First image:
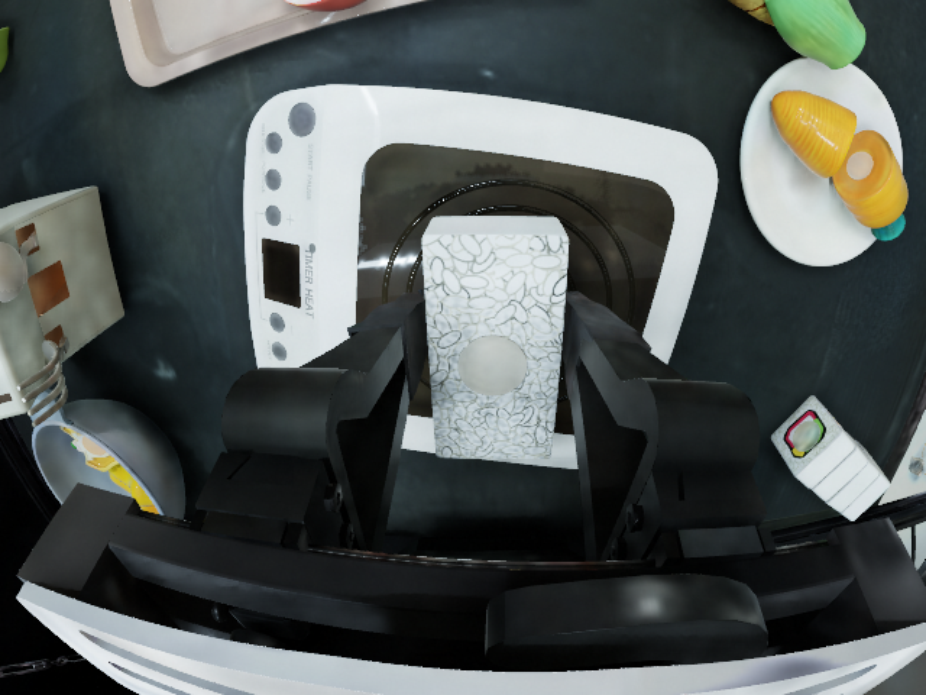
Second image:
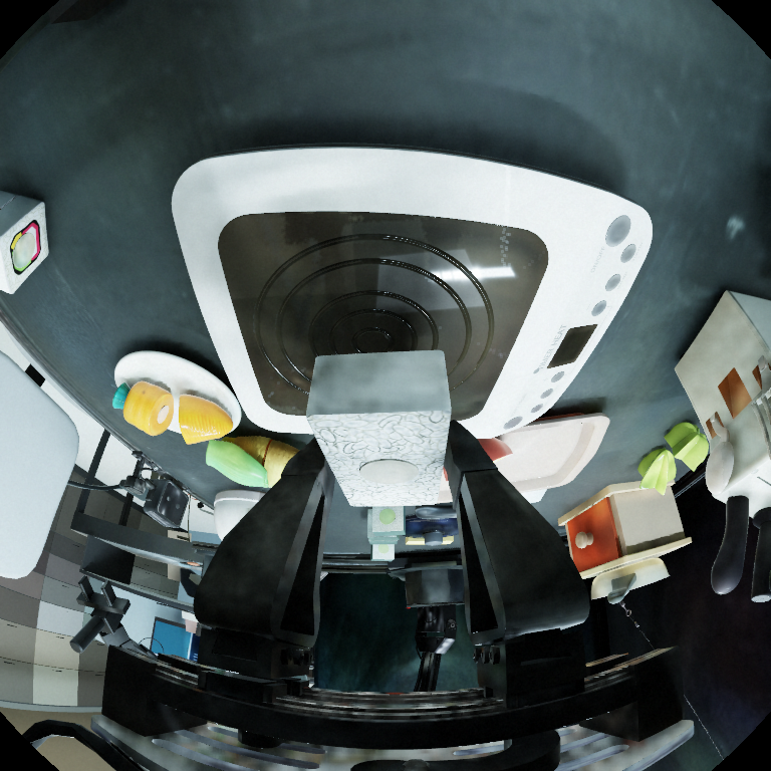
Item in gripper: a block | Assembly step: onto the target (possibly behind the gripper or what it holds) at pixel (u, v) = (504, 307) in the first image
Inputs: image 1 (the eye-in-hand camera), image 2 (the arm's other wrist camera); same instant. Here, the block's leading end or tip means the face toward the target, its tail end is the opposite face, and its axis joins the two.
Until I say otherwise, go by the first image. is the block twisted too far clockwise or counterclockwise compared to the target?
counterclockwise
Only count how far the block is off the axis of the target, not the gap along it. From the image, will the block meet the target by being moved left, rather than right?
No
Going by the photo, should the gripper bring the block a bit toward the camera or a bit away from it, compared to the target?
A bit away from the camera, 6.8 mm.
